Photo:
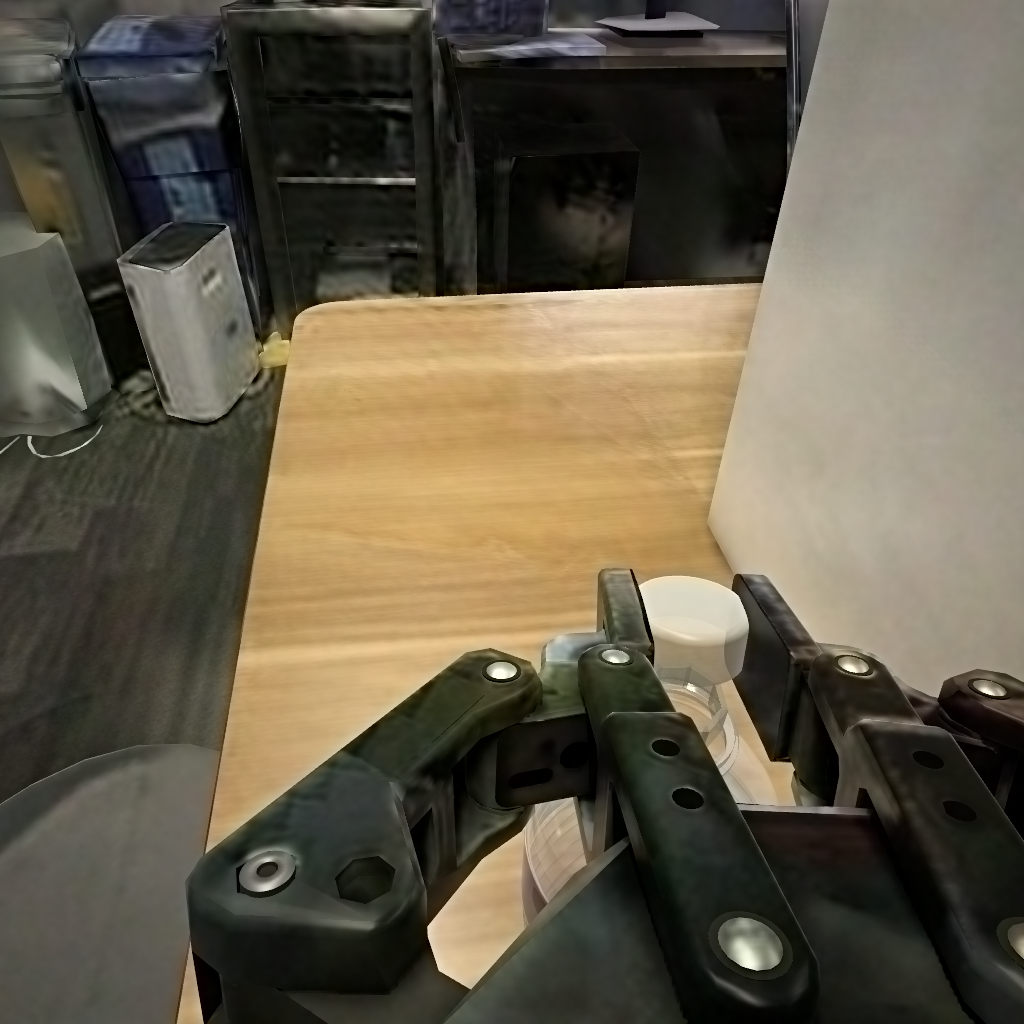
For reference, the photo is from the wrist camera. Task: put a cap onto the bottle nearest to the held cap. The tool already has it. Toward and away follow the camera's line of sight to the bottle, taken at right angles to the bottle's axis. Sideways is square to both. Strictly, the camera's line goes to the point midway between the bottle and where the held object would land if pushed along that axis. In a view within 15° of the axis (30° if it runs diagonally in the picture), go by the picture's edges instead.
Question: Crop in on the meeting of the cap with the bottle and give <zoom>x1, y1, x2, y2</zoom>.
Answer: <zoom>510, 560, 750, 800</zoom>
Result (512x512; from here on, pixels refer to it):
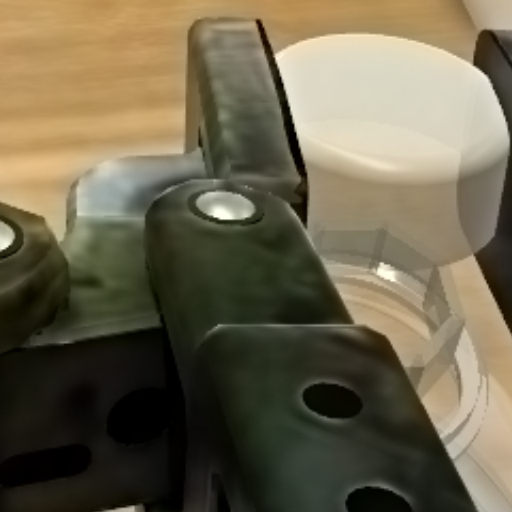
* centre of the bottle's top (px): (368, 289)
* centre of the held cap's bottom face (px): (369, 190)
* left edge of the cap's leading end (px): (243, 164)
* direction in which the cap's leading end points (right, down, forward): [-0.01, 0.90, 0.43]
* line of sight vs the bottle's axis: 39.8°
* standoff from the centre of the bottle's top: 14.6 mm
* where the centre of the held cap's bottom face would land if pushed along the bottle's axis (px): (346, 283)

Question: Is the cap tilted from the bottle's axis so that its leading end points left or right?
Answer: right

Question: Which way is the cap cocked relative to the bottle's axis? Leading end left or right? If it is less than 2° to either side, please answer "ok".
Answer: right

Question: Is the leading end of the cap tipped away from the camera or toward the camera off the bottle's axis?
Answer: toward

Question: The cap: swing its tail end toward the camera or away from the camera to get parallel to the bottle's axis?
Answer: toward
